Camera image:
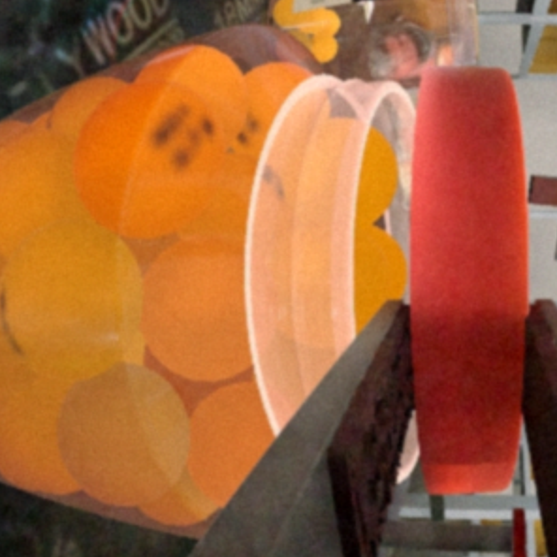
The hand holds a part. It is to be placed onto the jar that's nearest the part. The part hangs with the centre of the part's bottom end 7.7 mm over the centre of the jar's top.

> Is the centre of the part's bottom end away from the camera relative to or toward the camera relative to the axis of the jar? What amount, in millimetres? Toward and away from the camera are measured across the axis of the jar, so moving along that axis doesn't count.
Can't tell exactly from this view: probably between 11 mm toward and 2 mm away. I'd look again from closer, or from another side.
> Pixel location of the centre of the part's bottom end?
x=433, y=280
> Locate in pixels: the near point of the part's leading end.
x=409, y=280
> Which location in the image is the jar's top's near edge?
x=347, y=283
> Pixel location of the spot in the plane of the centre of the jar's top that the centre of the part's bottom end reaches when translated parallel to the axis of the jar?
x=408, y=280
